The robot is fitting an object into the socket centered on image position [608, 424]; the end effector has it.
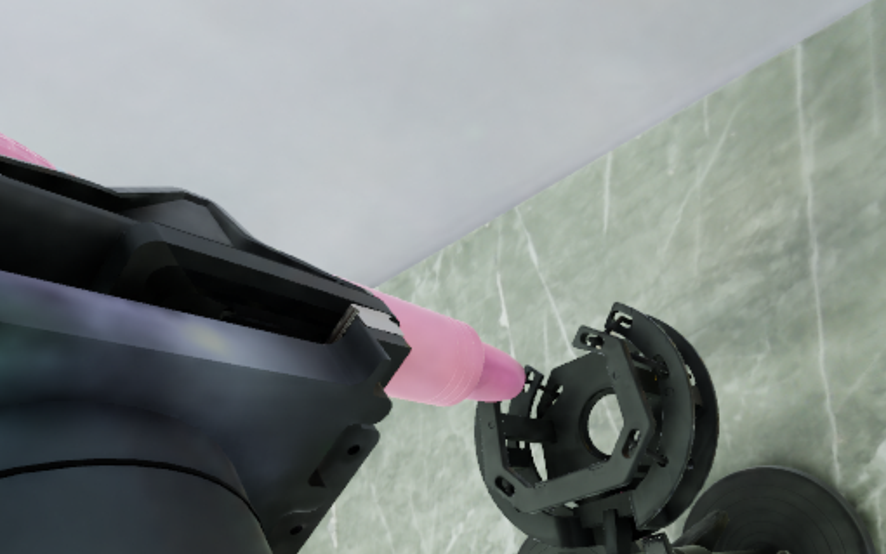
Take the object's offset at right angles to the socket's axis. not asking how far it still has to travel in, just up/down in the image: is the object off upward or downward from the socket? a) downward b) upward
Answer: b
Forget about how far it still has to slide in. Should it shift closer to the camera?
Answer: Yes
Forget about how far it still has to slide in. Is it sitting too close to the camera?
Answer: No
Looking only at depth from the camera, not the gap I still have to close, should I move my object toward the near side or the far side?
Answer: Toward the near side.
